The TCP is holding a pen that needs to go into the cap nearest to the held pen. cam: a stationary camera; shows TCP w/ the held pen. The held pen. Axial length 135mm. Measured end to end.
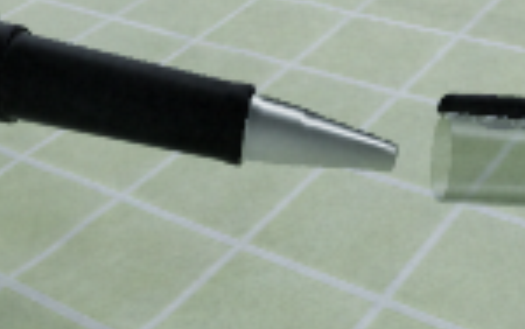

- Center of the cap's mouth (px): (440,158)
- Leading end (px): (395,158)
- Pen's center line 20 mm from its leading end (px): (201,115)
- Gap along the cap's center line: 4.9 mm
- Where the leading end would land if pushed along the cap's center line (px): (440,161)
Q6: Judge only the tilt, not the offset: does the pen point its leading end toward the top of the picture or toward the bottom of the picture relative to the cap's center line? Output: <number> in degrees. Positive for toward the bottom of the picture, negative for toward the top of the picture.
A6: 8
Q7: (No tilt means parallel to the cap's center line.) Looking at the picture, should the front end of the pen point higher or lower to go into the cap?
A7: higher
